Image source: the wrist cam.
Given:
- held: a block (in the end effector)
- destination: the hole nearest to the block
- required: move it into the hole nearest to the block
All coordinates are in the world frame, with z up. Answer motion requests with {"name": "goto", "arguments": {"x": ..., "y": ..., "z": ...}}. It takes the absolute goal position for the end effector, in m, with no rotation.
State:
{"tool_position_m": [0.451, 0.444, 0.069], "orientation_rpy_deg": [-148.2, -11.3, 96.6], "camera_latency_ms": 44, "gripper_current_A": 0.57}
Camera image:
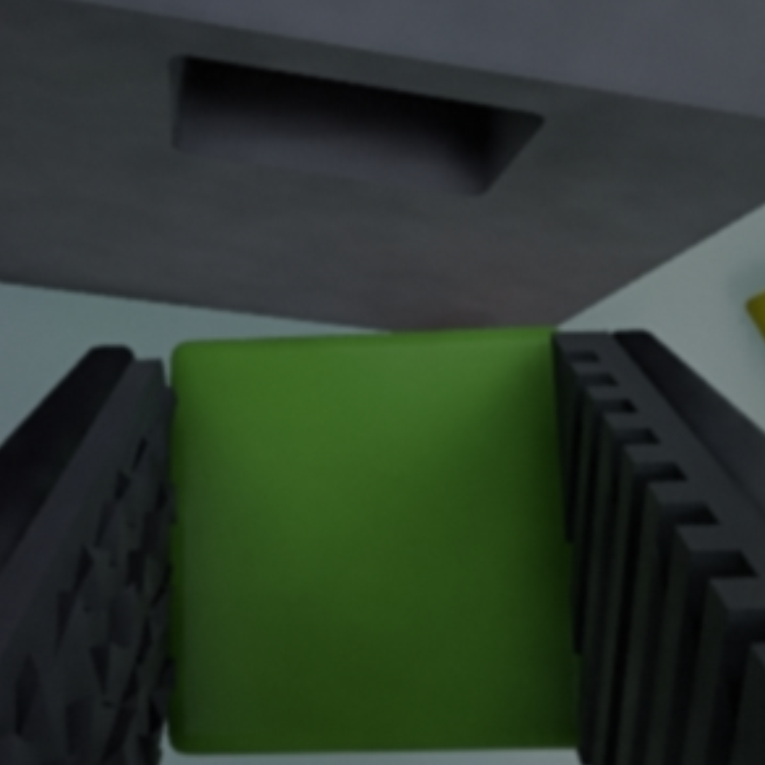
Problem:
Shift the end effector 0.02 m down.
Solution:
{"name": "goto", "arguments": {"x": 0.451, "y": 0.444, "z": 0.049}}
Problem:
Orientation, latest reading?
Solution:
[-148.2, -11.3, 96.6]
